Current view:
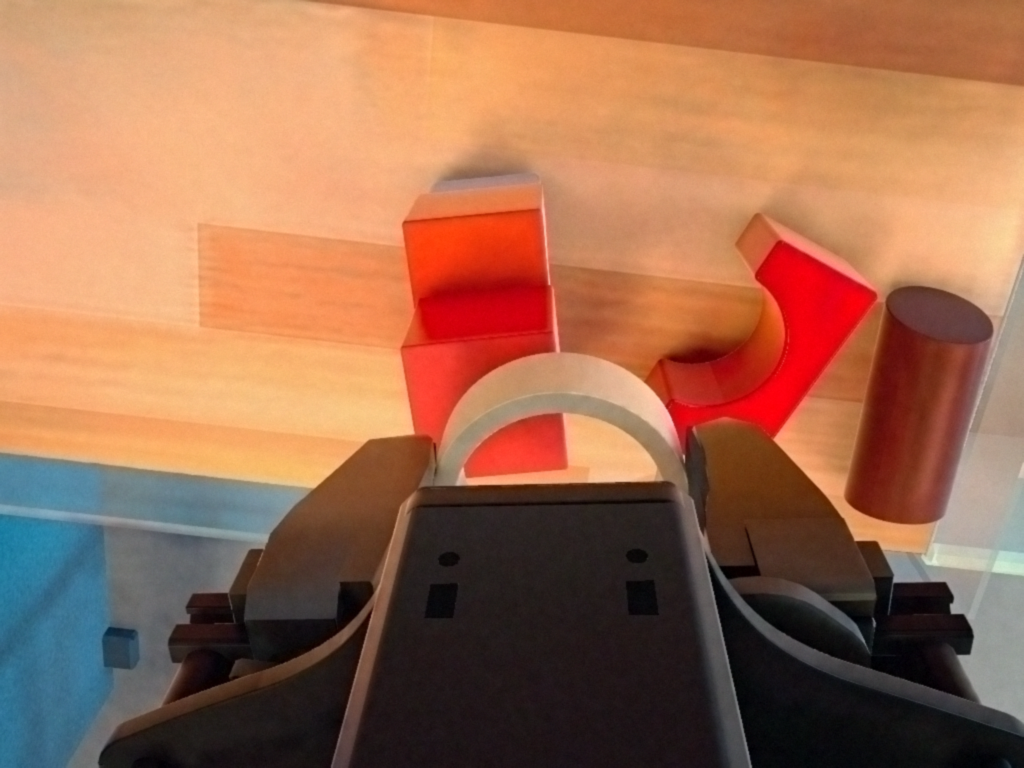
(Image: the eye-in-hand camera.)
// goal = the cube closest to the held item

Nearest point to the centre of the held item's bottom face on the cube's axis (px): (478, 462)
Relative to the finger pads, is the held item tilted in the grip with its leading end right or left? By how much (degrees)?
Left, 0.2°
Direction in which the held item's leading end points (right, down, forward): [0.04, -0.43, 0.90]
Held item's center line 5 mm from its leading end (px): (559, 475)
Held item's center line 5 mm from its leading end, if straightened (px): (560, 474)
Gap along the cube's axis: 21 mm
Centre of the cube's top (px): (485, 411)
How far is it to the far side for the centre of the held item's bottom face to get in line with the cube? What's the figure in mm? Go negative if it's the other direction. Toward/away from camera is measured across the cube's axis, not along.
1
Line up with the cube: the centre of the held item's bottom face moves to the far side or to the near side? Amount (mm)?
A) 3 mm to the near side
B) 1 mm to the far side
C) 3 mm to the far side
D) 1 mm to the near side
B
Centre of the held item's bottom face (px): (559, 460)
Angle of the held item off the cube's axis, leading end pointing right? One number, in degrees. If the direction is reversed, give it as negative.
0.4
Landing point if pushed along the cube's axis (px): (558, 409)
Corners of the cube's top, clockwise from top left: (397, 346), (554, 332), (568, 472), (421, 484)
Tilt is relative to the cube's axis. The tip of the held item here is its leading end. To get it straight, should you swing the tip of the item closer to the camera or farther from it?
farther
